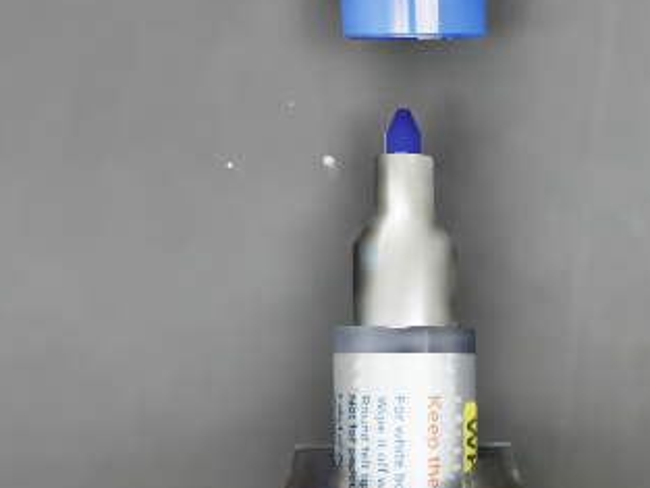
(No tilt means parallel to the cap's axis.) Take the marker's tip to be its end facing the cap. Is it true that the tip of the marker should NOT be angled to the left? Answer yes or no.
no

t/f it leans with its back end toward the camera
true

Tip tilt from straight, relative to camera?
14° away from the camera.

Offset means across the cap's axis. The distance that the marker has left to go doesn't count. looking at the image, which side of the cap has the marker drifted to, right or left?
left

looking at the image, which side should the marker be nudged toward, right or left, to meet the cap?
right

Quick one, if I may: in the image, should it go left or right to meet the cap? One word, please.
right
